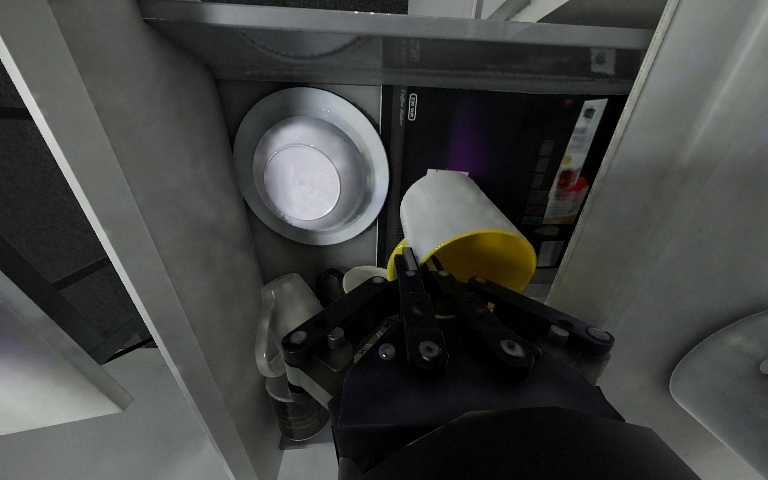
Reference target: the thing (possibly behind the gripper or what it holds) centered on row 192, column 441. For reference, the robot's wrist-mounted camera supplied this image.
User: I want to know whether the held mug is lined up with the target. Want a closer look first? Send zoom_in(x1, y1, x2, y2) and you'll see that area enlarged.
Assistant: zoom_in(220, 0, 610, 390)
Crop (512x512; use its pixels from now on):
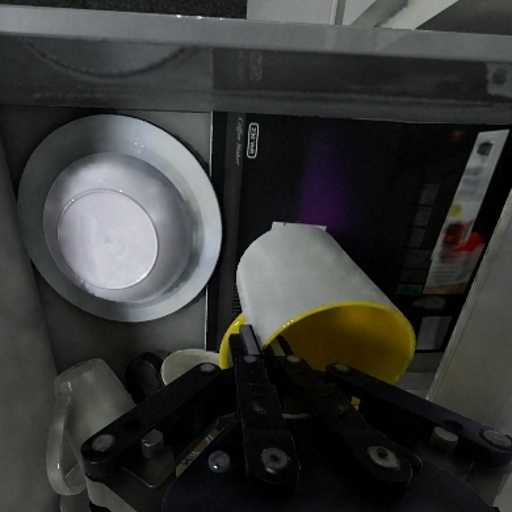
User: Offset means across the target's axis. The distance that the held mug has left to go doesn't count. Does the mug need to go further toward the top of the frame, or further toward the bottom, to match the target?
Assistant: Further toward the top
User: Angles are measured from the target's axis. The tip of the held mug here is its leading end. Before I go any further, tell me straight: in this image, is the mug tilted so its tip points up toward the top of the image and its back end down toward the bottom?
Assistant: Yes
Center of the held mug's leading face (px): (288, 274)
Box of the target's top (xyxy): [204, 109, 405, 351]
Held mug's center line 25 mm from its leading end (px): (296, 291)
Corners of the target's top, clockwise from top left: (210, 109), (405, 121), (346, 351), (204, 351)
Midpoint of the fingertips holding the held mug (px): (252, 341)
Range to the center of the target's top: 28.9 cm
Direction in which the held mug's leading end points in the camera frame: [-0.05, -0.60, 0.79]
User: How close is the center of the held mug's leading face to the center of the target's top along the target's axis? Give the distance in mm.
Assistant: Hard to tell from this far: roughly 24 to 54 mm. A closer look would help.
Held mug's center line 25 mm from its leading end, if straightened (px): (298, 284)
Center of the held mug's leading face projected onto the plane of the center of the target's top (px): (272, 257)
